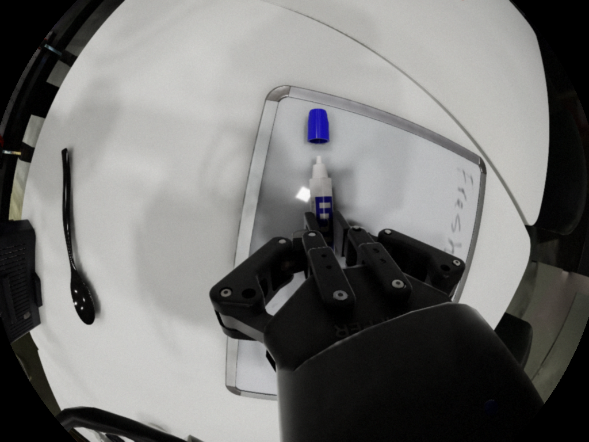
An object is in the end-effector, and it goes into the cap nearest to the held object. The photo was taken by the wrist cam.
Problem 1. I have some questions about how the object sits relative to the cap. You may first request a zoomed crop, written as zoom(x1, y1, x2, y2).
zoom(270, 110, 370, 210)
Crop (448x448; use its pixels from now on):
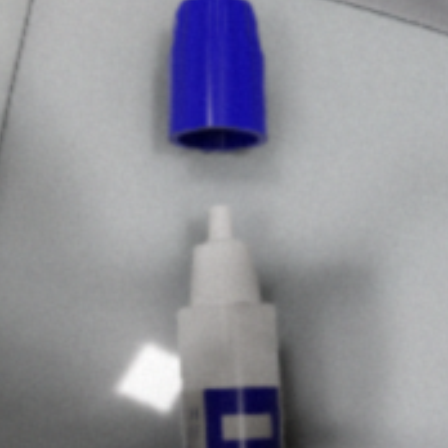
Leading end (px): (219, 208)
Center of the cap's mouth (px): (217, 139)
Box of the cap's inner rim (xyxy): [177, 128, 258, 149]
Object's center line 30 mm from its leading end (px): (229, 373)
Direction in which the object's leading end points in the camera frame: [-0.05, -1.00, -0.07]
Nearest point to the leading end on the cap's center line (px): (218, 211)
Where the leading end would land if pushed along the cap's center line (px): (218, 134)
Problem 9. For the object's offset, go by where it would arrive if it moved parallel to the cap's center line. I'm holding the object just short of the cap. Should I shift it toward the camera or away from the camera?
I should shift it away from the camera.
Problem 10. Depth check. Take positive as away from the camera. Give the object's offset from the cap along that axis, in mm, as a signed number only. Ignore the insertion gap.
-3.1
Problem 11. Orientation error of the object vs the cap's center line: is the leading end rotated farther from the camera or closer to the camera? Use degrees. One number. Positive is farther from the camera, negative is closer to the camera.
2
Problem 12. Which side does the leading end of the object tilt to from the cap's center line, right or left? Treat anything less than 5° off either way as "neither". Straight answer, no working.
neither
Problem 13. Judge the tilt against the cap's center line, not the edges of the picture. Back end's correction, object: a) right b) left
b
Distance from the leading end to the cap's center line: 3.1 mm
